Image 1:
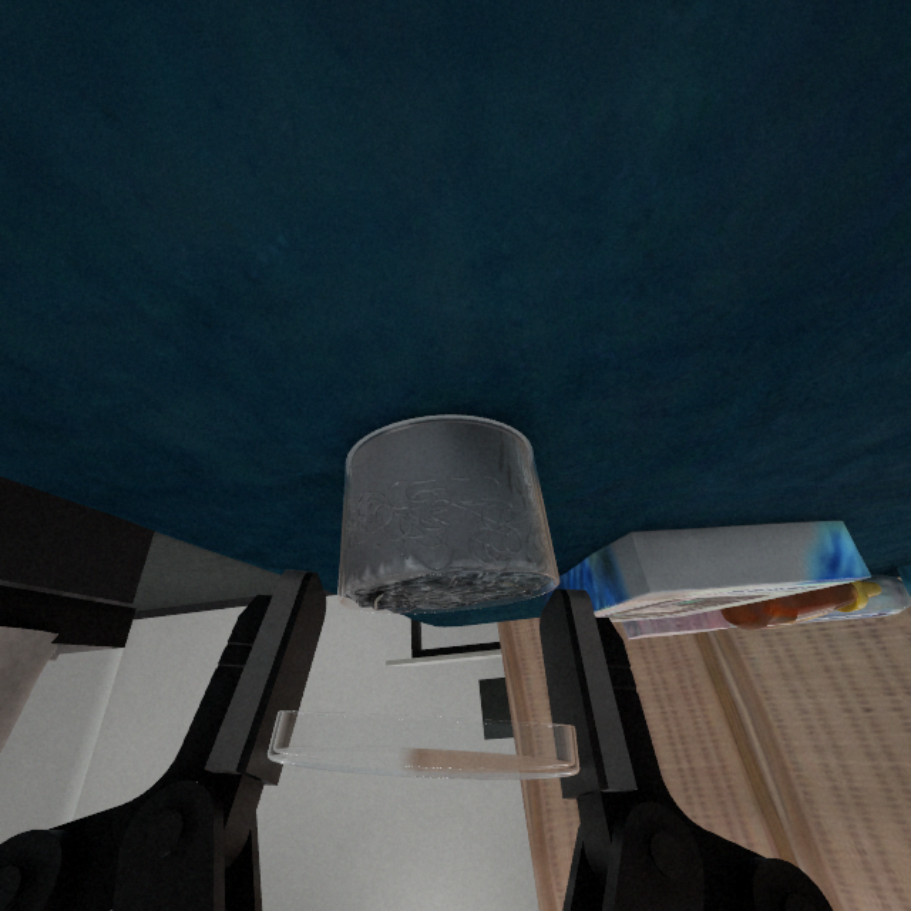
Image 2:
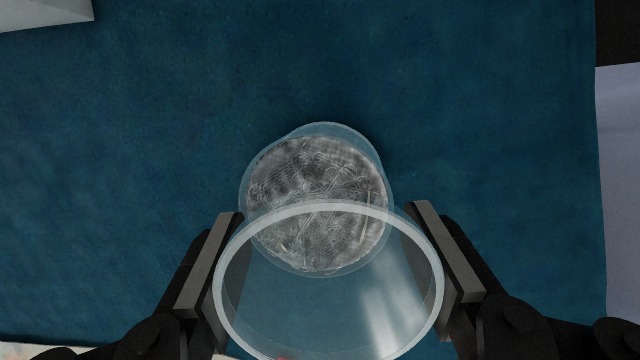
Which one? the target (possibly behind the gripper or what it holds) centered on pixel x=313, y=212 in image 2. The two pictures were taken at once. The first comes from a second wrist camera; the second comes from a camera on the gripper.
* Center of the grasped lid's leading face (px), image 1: (428, 719)
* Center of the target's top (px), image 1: (450, 598)
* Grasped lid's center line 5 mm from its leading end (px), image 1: (426, 749)
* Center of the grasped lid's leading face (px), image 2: (327, 283)
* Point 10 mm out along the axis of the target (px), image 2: (308, 225)
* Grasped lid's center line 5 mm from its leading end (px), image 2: (328, 297)
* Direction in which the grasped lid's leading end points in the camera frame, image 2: [-0.01, -0.39, 0.92]
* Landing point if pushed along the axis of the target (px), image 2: (334, 237)
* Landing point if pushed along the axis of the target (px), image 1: (422, 593)

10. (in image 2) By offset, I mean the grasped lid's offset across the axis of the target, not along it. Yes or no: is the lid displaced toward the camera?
No

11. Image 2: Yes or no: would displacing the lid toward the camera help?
Yes

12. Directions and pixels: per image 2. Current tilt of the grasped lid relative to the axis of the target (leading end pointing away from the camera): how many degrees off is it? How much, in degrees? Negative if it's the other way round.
-3

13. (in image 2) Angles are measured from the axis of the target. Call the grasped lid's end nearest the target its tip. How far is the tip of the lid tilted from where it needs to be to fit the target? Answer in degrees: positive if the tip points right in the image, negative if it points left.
-9°

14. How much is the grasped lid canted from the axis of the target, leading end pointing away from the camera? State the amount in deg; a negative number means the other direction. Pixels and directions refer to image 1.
6

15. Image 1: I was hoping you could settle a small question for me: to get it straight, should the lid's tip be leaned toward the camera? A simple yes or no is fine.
Yes
